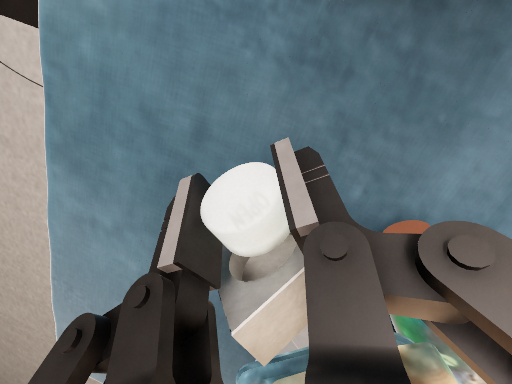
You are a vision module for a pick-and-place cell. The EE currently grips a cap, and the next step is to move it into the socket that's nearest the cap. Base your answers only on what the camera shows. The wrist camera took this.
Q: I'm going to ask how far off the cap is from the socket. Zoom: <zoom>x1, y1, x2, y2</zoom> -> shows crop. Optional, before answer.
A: <zoom>200, 150, 350, 300</zoom>
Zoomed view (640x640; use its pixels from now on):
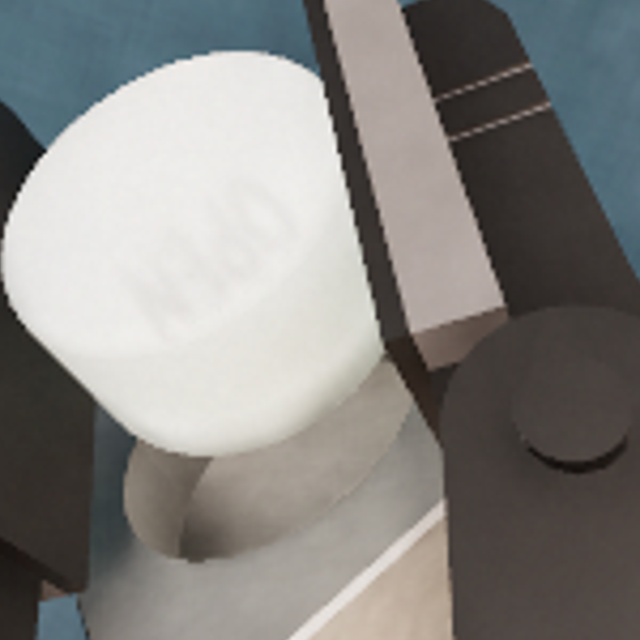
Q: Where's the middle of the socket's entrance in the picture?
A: [265, 411]
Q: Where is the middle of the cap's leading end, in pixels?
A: [243, 295]
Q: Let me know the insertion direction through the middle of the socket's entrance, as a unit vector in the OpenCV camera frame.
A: [0.52, 0.77, 0.36]
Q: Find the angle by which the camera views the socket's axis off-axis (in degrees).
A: 56.1°
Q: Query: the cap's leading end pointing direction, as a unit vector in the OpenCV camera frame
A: [0.40, 0.64, 0.66]
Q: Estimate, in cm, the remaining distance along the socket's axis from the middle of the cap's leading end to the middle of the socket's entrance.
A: 1.09 cm
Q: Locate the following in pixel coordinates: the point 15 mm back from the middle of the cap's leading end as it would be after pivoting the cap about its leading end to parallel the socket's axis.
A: [151, 165]
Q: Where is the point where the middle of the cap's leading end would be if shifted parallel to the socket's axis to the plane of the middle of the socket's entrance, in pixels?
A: [303, 379]
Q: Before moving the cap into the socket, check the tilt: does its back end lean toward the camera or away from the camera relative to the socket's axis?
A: Toward
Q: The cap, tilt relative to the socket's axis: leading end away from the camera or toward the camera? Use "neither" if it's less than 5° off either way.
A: Away
